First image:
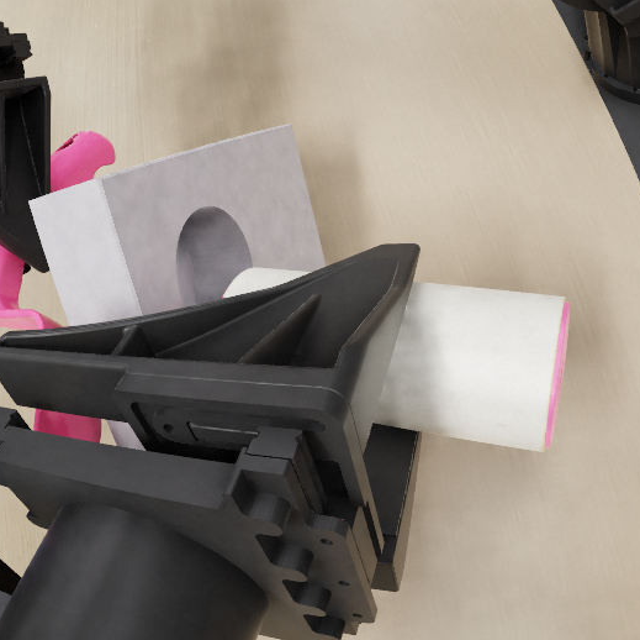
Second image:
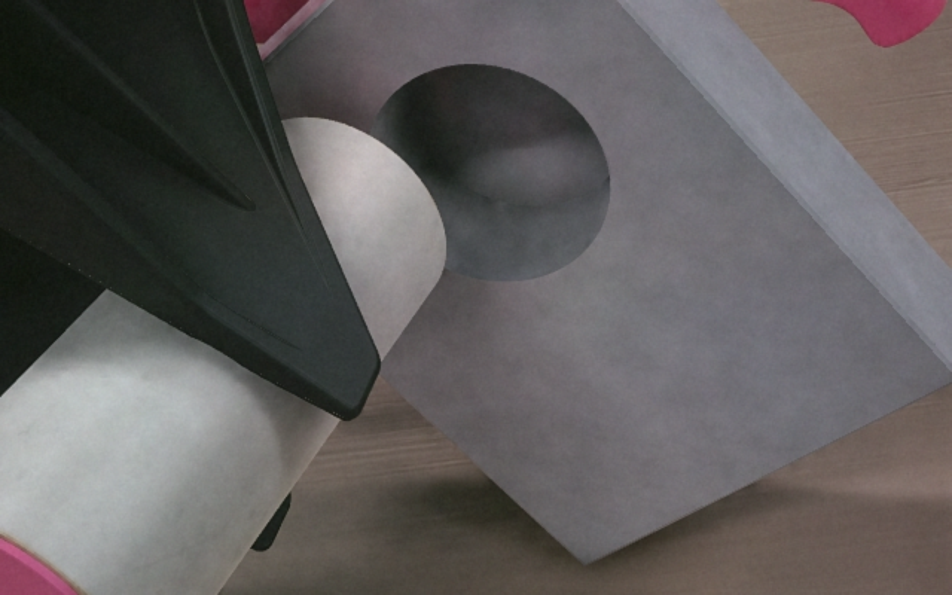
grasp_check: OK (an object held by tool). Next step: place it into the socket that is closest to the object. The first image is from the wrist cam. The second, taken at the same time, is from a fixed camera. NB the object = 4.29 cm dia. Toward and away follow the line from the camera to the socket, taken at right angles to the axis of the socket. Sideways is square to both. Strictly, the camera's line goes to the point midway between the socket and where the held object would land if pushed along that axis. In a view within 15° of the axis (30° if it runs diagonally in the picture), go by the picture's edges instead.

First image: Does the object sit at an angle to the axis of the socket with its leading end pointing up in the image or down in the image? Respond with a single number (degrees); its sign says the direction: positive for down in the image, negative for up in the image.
-10
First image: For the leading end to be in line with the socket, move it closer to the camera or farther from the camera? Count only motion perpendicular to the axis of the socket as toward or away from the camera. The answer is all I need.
farther
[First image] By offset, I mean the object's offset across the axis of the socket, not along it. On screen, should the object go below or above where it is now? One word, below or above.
above
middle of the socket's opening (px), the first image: x=218, y=271
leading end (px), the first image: x=247, y=331
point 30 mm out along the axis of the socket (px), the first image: x=291, y=262
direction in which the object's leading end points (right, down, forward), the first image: [-0.89, -0.11, 0.44]
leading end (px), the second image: x=344, y=213
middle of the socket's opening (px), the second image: x=486, y=178
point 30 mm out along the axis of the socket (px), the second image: x=445, y=265
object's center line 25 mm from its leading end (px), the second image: x=277, y=293
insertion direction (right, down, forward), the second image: [0.24, -0.57, 0.78]
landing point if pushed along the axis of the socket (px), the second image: x=370, y=170
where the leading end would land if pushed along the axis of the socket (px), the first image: x=209, y=334
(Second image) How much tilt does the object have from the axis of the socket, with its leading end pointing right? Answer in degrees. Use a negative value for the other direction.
7
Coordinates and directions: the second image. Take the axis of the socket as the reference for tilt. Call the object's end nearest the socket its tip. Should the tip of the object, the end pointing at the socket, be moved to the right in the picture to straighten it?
No
